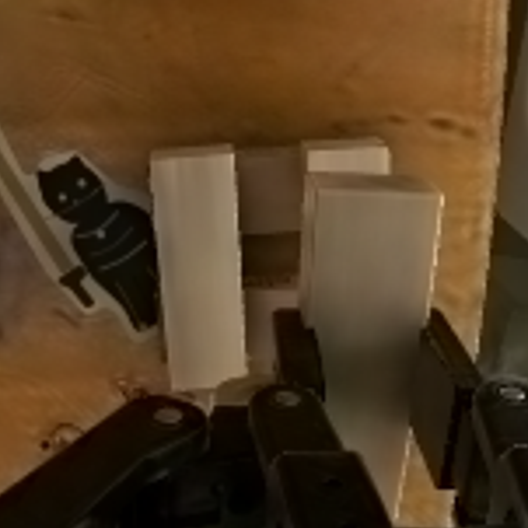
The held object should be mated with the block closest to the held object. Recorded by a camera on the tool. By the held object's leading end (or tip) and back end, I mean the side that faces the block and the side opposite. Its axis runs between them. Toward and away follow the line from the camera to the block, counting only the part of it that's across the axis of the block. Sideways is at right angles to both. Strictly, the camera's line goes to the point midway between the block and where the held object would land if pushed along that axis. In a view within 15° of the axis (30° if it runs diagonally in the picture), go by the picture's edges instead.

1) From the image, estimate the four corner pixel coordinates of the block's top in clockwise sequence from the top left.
(305, 150), (390, 145), (387, 376), (310, 382)

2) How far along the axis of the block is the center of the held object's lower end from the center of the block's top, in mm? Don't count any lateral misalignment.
Unclear from this far: probably 59 to 85 mm. A closer look would settle it.

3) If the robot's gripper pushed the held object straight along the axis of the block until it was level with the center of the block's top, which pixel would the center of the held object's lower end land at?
(307, 236)

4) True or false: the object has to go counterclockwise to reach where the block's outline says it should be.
True.

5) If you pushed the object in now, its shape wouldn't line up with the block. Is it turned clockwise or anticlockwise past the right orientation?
It's turned clockwise past it.

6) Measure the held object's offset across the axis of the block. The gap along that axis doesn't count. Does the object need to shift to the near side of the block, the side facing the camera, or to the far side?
far
